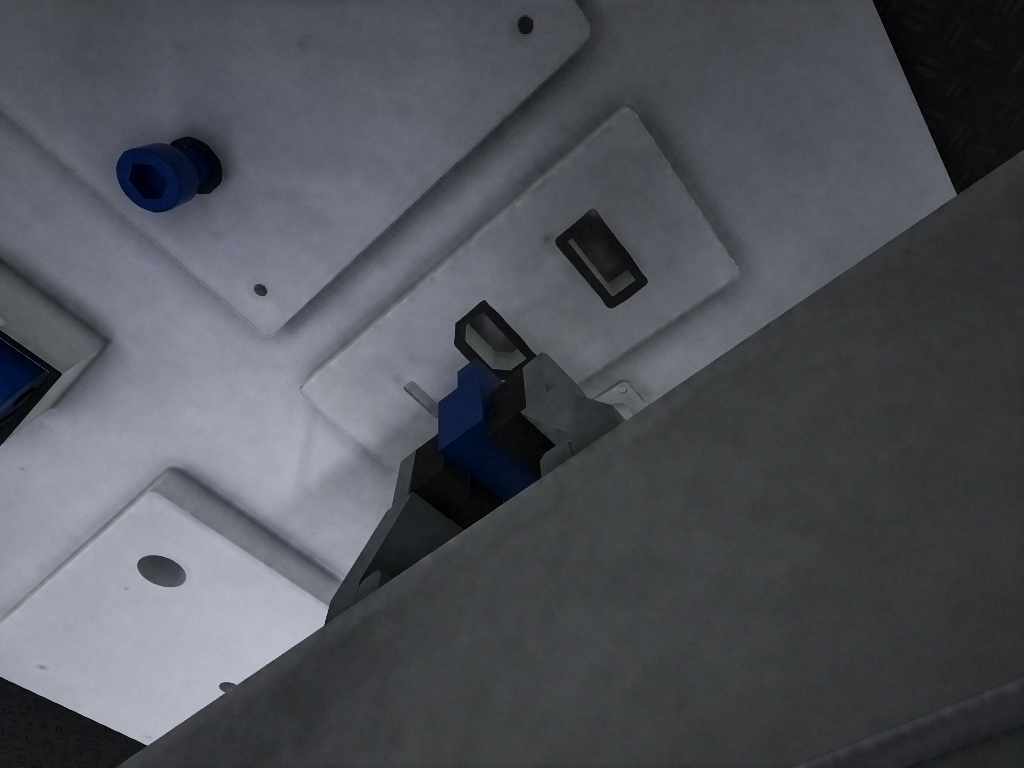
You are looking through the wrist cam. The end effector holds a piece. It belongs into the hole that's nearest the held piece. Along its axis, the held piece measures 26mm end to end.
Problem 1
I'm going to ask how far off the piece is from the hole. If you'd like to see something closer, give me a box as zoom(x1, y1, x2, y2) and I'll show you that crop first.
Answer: zoom(400, 250, 610, 460)
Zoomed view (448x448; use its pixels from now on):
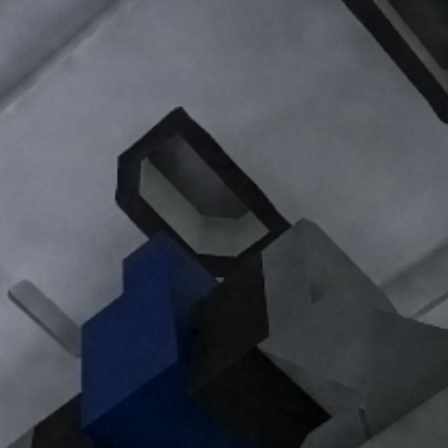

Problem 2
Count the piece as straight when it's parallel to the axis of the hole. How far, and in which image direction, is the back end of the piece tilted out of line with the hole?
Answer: 8.6° to the right

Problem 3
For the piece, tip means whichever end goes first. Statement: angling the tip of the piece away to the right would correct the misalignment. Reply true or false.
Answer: true

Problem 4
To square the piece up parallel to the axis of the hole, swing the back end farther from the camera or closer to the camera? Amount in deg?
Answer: closer, 3.2°

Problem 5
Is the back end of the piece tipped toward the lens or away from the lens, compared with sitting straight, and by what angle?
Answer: Away from the lens, 3.2°

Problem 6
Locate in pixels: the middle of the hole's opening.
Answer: x=196, y=206

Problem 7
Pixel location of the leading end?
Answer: x=185, y=294

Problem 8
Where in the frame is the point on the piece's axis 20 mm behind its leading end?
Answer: x=199, y=413

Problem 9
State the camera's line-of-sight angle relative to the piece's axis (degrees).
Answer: 36.2°

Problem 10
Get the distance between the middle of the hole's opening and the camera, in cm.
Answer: 15.2 cm

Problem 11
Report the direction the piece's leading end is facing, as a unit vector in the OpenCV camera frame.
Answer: [-0.11, -0.58, 0.81]

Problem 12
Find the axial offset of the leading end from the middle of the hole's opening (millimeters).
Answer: 22.0 mm

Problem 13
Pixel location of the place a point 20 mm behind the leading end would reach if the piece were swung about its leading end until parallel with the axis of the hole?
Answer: x=170, y=402

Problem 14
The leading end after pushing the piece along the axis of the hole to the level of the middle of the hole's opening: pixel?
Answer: x=197, y=204
